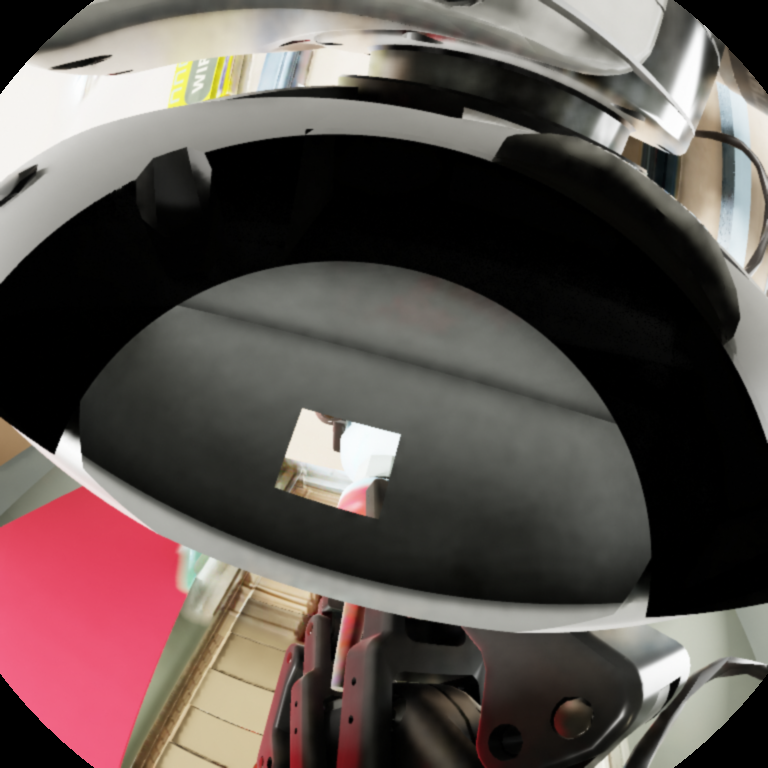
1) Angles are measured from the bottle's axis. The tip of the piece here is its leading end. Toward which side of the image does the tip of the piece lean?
Left
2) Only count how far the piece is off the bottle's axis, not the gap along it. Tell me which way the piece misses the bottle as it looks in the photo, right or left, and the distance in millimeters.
Left, 0.8 millimeters
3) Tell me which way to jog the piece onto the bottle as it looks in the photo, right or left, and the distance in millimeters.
Right, 0.8 millimeters
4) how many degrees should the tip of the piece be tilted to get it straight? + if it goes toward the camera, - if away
+7.4°
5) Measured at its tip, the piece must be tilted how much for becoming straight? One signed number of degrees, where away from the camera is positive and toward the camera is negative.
-7.4°
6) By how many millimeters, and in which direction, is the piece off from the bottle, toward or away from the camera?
2.0 mm toward the camera
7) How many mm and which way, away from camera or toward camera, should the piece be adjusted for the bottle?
2.0 mm away from the camera.
